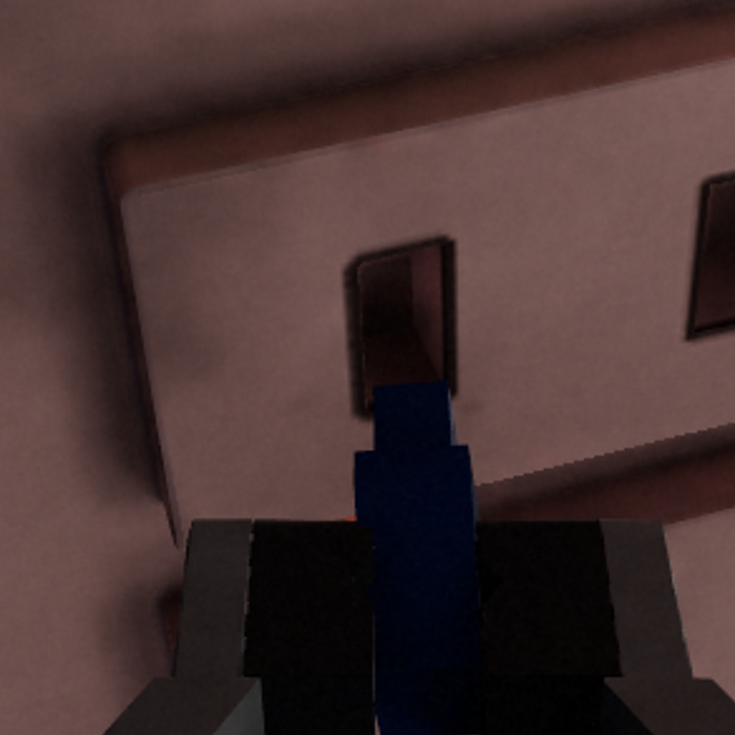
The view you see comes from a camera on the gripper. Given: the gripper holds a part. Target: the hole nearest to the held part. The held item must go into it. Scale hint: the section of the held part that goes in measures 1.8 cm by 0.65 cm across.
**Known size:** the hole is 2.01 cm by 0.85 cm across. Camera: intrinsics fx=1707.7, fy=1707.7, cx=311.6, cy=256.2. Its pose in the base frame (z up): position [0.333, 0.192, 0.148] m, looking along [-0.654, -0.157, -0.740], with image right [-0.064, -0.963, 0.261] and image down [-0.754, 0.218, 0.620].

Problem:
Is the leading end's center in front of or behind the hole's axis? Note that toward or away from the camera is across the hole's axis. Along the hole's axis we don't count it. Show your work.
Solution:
Leading end at [423, 453], hole at [404, 331]
Gap along the axis ≈ 18.6 mm
Pushed straight in, it lands at [363, 317]
Its miss has a component of 30.5 px toward the viewer
Scale that way ≈ 7.26 px/mm
Offset = 30.5 / 7.26 = 4.2 mm
So: In front

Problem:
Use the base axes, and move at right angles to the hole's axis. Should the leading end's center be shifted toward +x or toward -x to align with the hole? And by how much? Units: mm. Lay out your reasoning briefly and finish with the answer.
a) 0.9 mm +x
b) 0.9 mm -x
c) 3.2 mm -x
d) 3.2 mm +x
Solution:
Move to the right ≈ 3.1 mm, along [0.27, -0.96, 0.00]
Move away from the viewer ≈ 4.2 mm, along [-0.96, -0.27, 0.00]
x: 3.1 × 0.27 + 4.2 × -0.96 = -3.2 mm
So: c

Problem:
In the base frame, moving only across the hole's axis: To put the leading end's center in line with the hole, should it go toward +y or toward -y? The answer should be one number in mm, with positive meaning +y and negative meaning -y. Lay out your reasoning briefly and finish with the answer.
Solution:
Move to the right ≈ 3.1 mm, along [0.27, -0.96, 0.00]
Move away from the viewer ≈ 4.2 mm, along [-0.96, -0.27, 0.00]
y: 3.1 × -0.96 + 4.2 × -0.27 = -4.1 mm
So: -4.1

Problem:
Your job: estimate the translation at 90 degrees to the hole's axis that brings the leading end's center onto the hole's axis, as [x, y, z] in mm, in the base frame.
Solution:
[-3.2, -4.1, 0.0]

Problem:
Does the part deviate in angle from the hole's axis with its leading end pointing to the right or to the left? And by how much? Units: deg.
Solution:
16° right

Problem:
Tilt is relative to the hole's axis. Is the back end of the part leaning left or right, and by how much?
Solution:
Left, 16°

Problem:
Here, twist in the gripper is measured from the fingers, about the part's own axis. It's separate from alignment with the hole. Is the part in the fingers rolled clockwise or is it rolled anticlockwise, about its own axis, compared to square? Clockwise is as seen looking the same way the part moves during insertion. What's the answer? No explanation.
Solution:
Anticlockwise

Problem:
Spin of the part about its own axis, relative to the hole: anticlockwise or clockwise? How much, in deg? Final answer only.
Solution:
6° anticlockwise

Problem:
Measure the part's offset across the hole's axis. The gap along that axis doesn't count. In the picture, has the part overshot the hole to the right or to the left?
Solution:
It has overshot to the left.

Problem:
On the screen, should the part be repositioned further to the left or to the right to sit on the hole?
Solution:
It should be repositioned further to the right.

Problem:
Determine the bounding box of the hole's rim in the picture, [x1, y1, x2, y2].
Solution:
[357, 244, 447, 413]

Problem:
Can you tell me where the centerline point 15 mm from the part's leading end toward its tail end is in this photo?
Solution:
[428, 590]

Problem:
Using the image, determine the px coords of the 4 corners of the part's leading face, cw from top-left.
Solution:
[373, 386], [447, 379], [469, 515], [400, 521]

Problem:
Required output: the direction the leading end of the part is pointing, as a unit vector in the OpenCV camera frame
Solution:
[0.02, -0.66, 0.75]

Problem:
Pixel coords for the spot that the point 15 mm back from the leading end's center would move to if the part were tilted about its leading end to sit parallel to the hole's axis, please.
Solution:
[480, 582]
